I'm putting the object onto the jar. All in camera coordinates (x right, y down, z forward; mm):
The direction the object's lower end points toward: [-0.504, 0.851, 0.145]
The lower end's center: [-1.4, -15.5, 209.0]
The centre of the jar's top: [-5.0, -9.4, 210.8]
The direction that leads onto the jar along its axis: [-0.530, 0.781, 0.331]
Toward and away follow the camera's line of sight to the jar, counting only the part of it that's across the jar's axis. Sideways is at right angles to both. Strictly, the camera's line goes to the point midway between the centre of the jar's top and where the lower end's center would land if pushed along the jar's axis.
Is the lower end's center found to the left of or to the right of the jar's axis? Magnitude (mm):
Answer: 0.5 mm left

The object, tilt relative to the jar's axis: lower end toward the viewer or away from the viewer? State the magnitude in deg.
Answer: 11° toward

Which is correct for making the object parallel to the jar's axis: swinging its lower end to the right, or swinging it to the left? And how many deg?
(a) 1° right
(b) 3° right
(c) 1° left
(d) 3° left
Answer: d

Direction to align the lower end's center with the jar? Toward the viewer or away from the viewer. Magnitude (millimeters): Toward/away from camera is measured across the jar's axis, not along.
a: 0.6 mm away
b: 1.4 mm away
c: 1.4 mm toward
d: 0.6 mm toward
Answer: d
